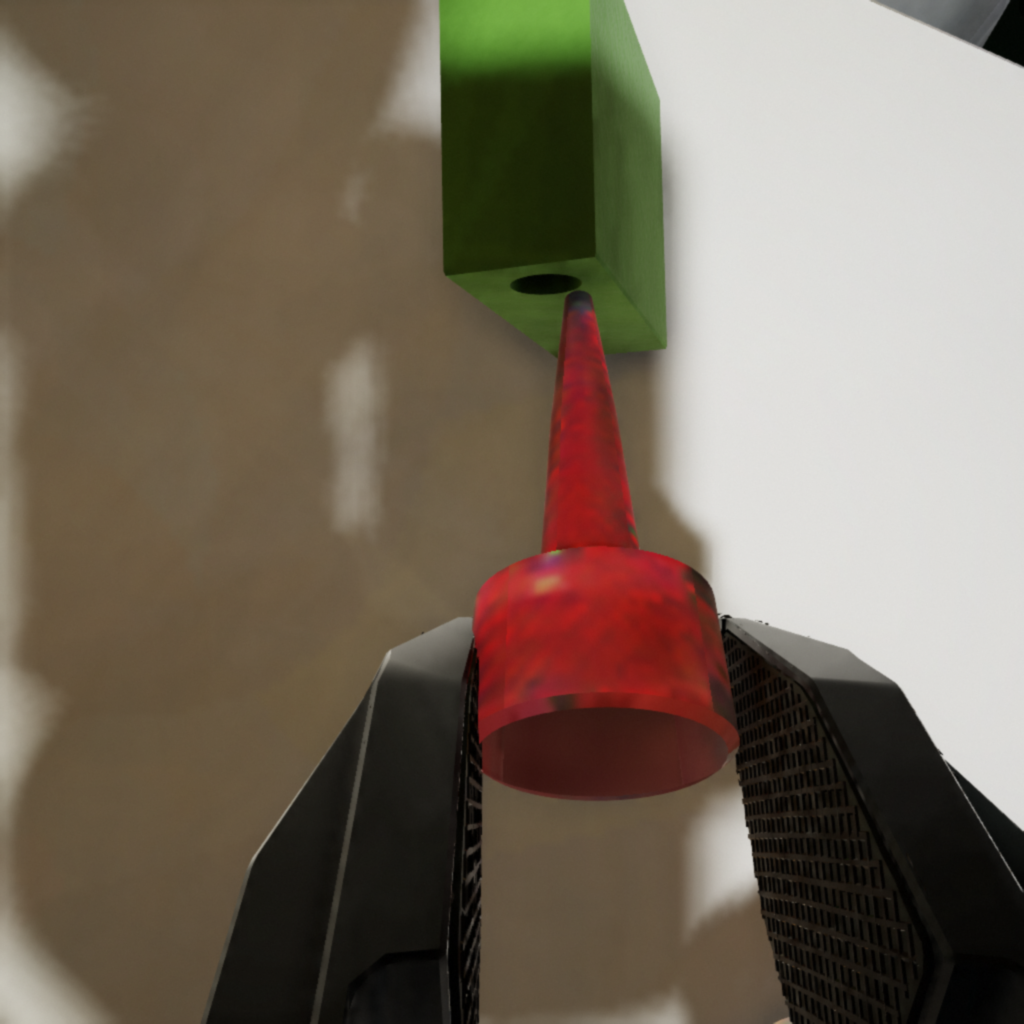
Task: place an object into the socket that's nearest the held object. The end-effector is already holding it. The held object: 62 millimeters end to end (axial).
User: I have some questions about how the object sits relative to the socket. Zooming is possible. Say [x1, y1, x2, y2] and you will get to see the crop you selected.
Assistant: [460, 260, 750, 550]
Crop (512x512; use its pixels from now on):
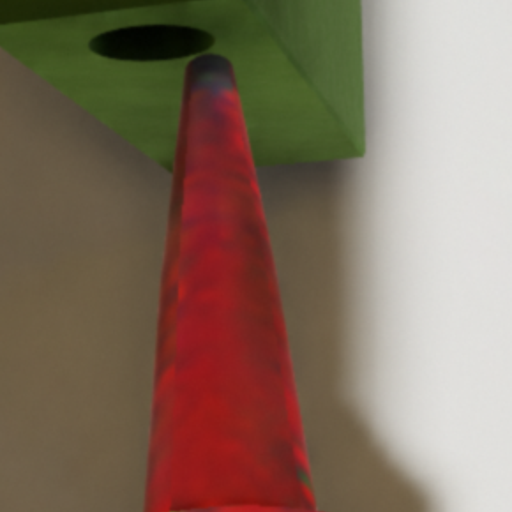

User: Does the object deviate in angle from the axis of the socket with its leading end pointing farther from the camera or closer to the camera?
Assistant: farther

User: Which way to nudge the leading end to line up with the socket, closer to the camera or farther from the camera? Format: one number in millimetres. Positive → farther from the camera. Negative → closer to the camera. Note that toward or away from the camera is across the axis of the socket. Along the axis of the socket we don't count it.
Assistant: 2.1

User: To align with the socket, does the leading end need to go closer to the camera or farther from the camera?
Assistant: farther
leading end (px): (208, 70)
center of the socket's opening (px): (151, 43)
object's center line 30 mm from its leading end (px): (225, 404)
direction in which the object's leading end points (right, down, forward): [0.00, -0.84, 0.54]
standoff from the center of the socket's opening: 2.8 mm
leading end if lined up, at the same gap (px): (152, 80)
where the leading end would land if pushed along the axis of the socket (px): (207, 33)
